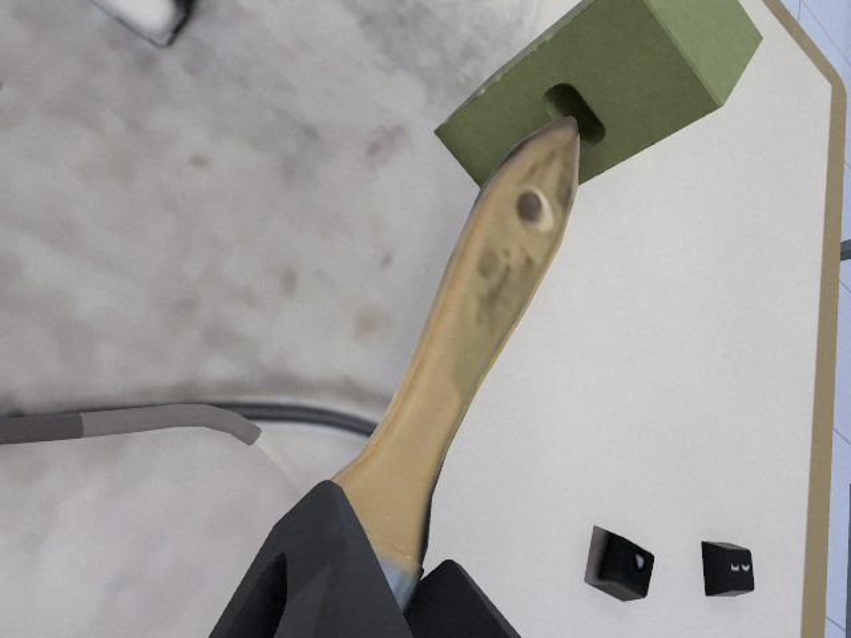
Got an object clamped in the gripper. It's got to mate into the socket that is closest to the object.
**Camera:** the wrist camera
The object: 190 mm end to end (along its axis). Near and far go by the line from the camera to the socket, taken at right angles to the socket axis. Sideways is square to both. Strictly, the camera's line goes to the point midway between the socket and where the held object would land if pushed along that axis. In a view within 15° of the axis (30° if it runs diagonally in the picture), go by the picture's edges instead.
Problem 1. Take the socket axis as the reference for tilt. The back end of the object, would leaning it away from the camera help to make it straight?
No

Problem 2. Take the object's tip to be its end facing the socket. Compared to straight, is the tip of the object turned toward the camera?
Yes

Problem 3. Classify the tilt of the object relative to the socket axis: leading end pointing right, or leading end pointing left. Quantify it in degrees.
10° left

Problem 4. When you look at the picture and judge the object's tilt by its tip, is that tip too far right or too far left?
The tip is too far left.
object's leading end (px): (568,121)
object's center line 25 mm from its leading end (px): (535,190)
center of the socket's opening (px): (573,116)
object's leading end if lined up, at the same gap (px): (568,122)
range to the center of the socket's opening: 19.4 cm
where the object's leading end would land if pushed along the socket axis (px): (573,115)
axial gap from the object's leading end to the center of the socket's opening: 3.1 mm
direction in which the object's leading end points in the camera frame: [0.40, -0.78, 0.47]
